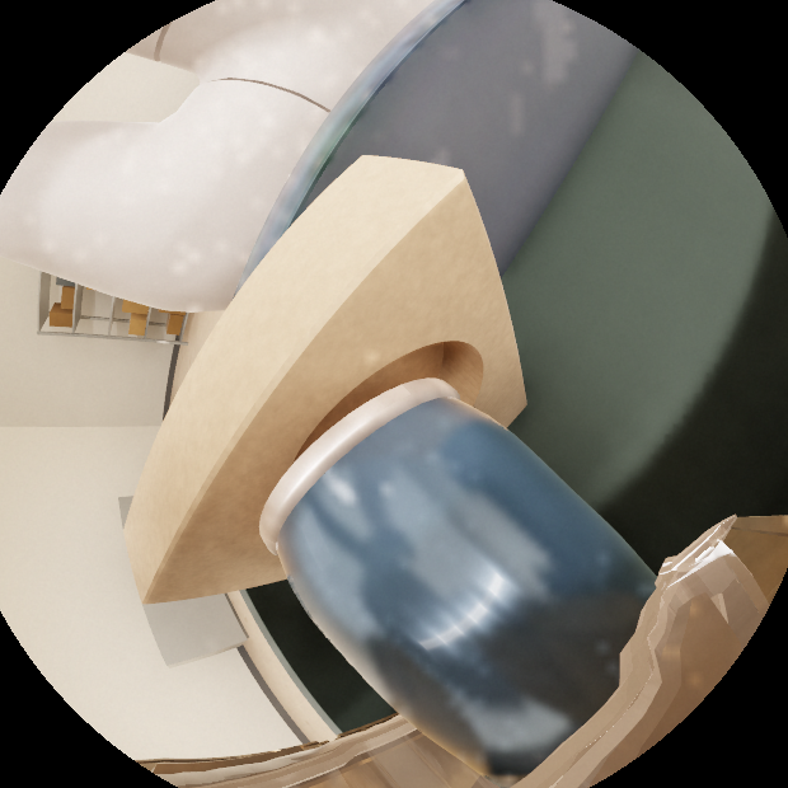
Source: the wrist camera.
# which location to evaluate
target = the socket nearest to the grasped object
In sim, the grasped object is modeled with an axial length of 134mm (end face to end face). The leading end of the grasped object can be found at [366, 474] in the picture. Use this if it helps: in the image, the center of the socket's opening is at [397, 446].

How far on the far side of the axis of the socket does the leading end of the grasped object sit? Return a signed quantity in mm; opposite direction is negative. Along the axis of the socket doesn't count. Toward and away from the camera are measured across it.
-3.5

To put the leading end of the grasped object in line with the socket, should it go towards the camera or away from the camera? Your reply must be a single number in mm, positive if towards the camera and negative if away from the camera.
-3.5

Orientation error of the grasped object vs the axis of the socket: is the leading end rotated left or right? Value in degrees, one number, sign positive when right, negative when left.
-3

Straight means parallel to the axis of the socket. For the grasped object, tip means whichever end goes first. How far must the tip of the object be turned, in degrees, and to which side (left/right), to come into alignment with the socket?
3 degrees, right

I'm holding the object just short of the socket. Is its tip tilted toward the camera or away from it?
Toward the camera.

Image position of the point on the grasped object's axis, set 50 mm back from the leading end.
[530, 641]

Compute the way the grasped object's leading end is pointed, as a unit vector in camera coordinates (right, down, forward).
[-0.64, -0.62, 0.45]

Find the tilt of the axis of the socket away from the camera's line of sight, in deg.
68°

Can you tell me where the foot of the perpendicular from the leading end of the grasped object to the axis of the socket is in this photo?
[403, 452]

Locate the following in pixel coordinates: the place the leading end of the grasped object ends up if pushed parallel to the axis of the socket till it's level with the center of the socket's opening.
[361, 467]
